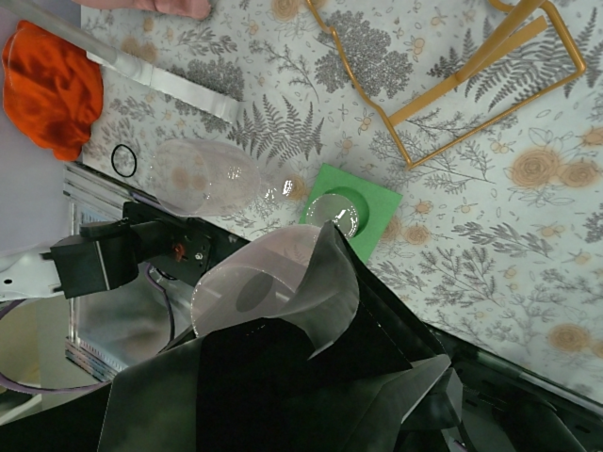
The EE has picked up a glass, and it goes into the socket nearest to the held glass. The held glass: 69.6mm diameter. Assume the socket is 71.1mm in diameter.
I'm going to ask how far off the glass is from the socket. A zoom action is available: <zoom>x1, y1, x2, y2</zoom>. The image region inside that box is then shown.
<zoom>220, 140, 420, 340</zoom>
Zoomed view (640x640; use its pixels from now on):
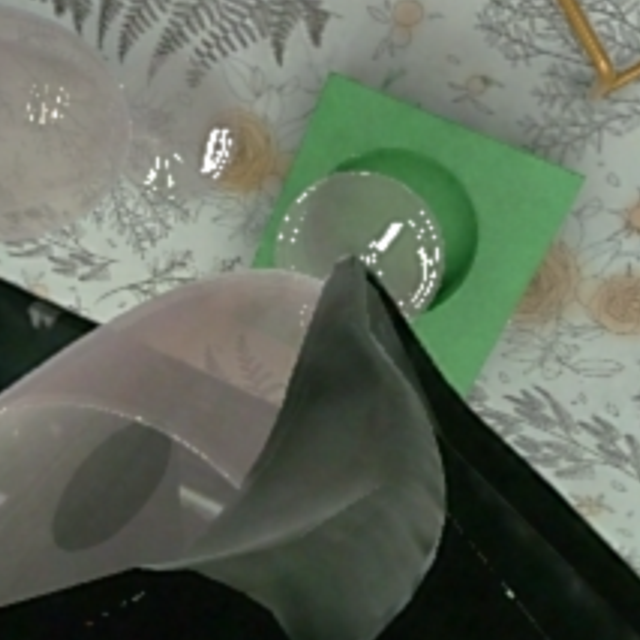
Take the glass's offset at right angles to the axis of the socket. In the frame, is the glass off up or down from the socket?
down
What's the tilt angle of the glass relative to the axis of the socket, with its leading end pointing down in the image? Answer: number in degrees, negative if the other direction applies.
-0.9
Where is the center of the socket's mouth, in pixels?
(387, 236)
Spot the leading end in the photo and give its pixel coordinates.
(357, 256)
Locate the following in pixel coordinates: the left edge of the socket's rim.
(302, 232)
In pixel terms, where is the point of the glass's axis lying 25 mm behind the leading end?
(347, 268)
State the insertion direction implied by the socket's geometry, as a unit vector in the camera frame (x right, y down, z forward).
[0.27, -0.20, 0.94]
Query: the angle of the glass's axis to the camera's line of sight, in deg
13.7 degrees
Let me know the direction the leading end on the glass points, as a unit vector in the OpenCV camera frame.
[0.28, -0.22, 0.94]
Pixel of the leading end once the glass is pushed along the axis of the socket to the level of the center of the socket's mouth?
(358, 254)
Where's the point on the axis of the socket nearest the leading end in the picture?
(386, 237)
